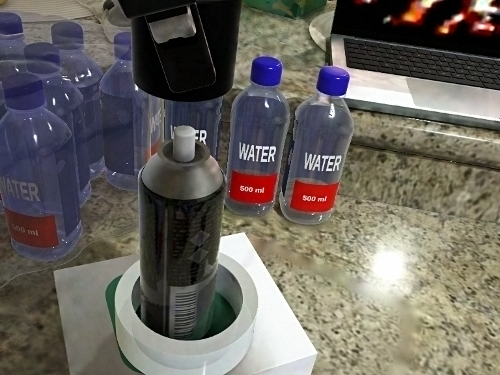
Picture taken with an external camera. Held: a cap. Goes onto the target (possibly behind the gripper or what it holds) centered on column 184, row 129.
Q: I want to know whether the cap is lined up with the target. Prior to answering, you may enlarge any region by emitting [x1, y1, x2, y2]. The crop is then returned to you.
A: [80, 20, 240, 180]
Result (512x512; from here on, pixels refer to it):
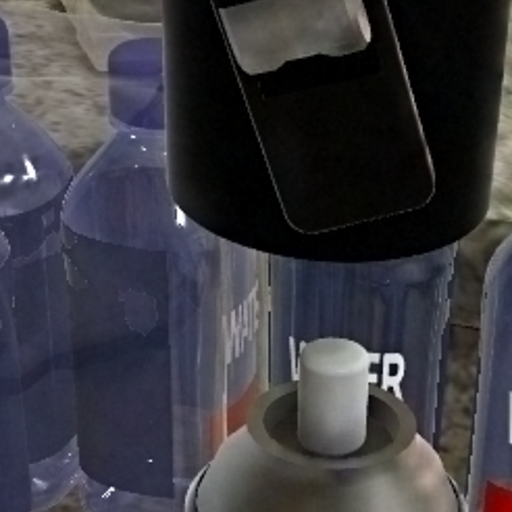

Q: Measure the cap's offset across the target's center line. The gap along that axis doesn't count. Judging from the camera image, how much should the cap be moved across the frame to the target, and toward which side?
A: 2 mm toward the right

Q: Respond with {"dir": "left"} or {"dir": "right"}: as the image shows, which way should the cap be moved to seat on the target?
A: {"dir": "right"}

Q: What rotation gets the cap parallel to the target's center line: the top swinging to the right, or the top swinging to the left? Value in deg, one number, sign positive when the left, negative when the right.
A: 0

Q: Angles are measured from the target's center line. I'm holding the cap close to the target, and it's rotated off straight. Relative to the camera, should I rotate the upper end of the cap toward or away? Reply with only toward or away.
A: away

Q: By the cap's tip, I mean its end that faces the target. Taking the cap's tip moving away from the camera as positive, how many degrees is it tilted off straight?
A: 2°
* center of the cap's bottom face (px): x=330, y=185
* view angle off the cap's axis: 64°
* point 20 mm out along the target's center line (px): x=339, y=245
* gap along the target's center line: 0.030 m
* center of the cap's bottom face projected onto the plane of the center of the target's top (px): x=324, y=349
